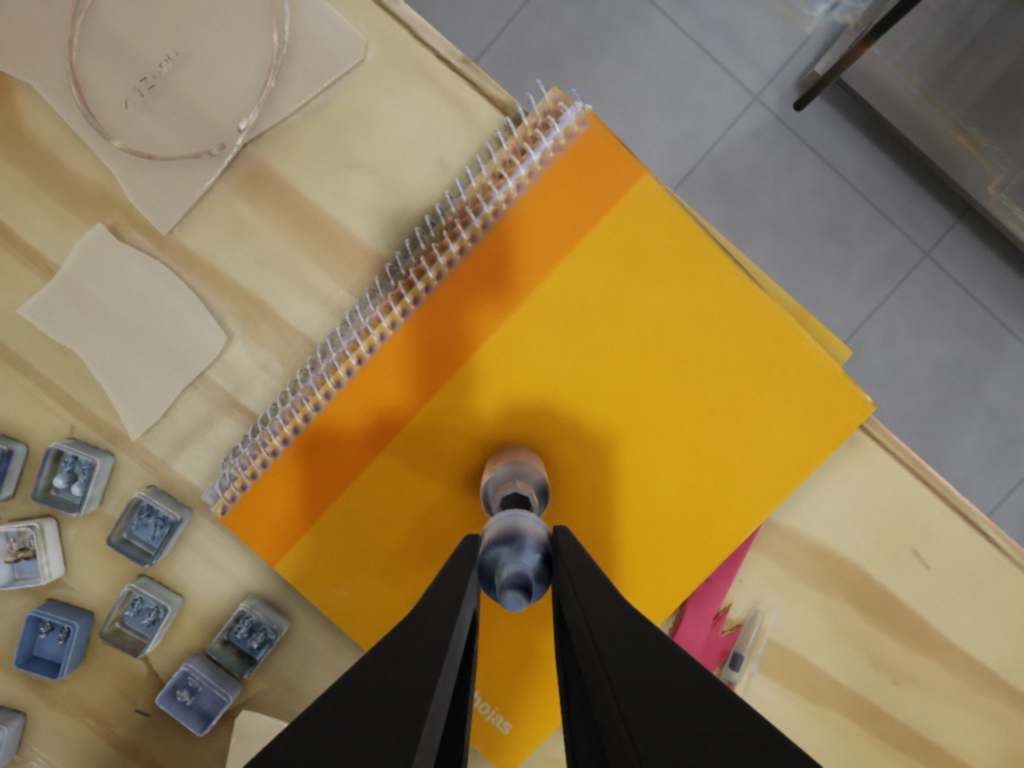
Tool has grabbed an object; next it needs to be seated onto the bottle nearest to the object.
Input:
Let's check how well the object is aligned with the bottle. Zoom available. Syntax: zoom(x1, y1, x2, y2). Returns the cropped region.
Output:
zoom(410, 450, 580, 620)
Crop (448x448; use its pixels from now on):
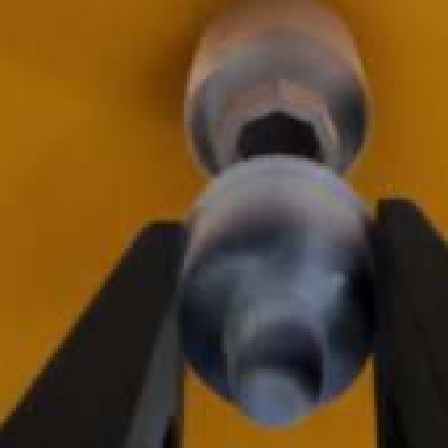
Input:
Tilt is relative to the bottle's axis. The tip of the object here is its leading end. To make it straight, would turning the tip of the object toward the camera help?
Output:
No
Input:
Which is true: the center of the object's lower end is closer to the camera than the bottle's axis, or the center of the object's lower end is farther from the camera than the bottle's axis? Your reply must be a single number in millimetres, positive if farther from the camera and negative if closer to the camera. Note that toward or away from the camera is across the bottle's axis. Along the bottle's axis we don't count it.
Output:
0
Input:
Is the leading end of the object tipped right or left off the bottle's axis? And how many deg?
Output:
Right, 0.5°
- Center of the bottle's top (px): (277, 157)
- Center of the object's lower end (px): (281, 248)
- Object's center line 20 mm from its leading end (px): (278, 378)
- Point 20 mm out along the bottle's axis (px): (276, 227)
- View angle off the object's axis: 25.8°
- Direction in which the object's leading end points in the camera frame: [0.02, -0.13, 0.99]
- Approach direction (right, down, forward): [0.01, -0.05, 1.00]
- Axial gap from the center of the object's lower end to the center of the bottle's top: 24 mm
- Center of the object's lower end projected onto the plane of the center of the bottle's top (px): (281, 160)
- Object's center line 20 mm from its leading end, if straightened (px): (280, 357)
